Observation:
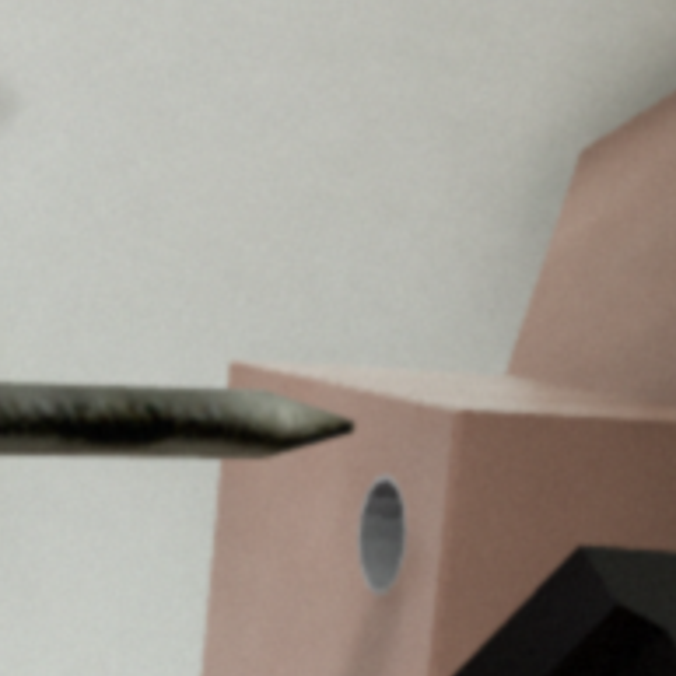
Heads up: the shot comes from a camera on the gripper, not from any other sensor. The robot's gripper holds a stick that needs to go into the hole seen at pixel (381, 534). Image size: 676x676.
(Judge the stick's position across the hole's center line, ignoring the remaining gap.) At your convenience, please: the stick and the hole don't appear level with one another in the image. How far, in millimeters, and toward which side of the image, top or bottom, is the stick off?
Toward the top, 7 mm
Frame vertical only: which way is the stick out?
Toward the top
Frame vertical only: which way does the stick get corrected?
Toward the bottom
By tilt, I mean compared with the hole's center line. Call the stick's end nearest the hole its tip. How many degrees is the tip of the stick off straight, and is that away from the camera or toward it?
26°, away from the camera
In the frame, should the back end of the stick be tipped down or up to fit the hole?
up
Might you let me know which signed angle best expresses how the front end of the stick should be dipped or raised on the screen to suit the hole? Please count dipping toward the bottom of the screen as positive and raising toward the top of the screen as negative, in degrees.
+2°
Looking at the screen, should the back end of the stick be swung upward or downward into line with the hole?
upward
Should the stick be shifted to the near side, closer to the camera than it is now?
No
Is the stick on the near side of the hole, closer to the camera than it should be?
Yes
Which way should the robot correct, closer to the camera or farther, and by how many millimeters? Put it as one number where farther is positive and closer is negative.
+16 mm
